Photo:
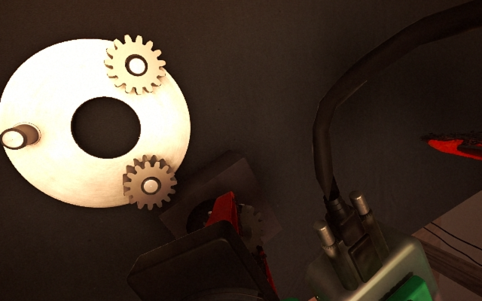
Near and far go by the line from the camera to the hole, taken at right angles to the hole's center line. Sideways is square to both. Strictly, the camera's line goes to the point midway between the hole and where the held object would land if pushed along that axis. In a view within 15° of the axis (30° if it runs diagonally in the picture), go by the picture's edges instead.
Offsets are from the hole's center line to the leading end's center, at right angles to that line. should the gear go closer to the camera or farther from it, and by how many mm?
farther from the camera, 6.4 mm

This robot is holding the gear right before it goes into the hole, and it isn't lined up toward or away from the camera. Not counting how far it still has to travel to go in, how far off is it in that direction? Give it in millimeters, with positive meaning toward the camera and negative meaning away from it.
+6.4 mm

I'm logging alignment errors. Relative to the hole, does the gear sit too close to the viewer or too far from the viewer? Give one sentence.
It sits too close to the viewer.

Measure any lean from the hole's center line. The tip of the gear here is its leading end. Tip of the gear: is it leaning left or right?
Left.

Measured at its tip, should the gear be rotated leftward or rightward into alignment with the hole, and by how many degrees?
Rightward, 16.2°

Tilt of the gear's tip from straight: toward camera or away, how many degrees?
Away, 4.9°

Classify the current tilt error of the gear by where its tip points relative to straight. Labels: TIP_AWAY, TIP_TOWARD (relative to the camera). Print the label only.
TIP_AWAY

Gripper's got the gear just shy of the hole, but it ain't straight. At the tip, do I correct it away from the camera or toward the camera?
Toward

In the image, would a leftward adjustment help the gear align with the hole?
Yes

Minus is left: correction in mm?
-6.8 mm

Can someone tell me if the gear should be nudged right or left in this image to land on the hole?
It should be nudged left.
